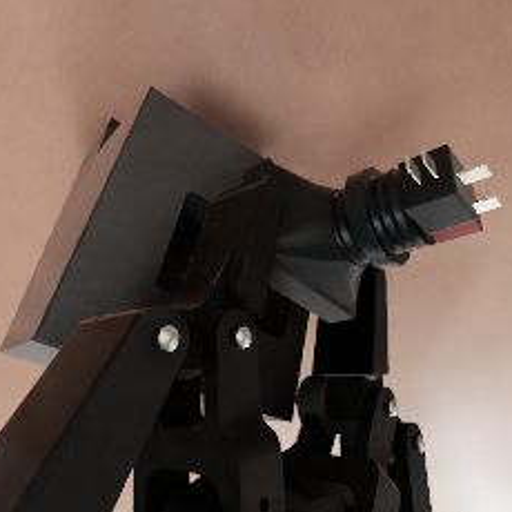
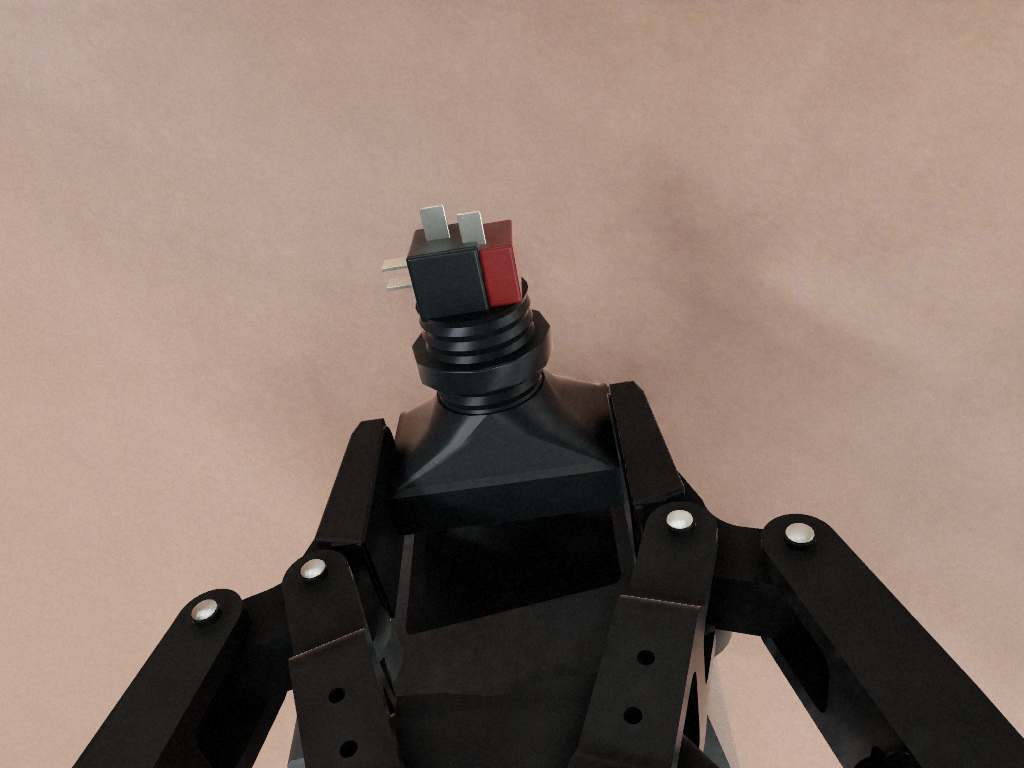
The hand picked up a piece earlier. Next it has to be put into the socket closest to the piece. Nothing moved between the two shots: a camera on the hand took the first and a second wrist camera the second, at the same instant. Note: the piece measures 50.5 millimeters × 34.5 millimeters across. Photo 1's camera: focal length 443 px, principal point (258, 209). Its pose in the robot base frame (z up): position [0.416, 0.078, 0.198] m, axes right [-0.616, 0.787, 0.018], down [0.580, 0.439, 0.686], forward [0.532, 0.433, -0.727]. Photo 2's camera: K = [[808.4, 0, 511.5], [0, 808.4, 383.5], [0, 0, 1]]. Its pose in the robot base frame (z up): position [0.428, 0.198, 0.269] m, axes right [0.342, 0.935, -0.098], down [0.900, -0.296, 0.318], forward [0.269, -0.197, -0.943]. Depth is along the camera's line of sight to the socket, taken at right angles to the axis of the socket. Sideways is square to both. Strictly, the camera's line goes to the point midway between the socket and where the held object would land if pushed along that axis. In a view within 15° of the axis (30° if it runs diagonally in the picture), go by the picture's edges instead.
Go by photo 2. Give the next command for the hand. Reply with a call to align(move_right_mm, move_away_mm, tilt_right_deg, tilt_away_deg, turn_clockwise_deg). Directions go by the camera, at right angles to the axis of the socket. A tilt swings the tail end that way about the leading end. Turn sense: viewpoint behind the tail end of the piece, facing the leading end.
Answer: align(-8.6, -2.7, -13, -4, 1)
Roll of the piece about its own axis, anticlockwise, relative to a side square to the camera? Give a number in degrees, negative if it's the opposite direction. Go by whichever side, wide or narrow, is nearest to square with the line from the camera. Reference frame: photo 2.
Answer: -7.3
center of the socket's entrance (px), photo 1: (236, 266)
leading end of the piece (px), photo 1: (286, 248)
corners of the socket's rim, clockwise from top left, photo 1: (188, 189), (300, 250), (283, 340), (154, 286)
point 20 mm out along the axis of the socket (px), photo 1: (271, 253)
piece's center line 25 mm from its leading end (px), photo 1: (352, 226)
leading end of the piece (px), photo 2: (509, 474)
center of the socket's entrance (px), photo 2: (508, 547)
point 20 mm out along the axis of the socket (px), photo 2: (476, 493)
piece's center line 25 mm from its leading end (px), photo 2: (489, 381)
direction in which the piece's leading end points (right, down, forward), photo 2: [0.17, 0.85, 0.50]
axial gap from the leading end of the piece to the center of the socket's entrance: 0.018 m
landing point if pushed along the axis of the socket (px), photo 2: (535, 522)
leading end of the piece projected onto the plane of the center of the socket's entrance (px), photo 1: (256, 260)
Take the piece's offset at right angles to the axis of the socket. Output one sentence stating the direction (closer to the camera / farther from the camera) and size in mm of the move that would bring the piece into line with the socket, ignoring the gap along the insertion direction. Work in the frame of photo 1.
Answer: Move it 9 mm closer to the camera.
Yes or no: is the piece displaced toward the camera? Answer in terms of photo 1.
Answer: No
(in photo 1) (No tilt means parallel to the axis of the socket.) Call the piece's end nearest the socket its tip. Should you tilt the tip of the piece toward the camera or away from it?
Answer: away
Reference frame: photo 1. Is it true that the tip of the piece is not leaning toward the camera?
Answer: No
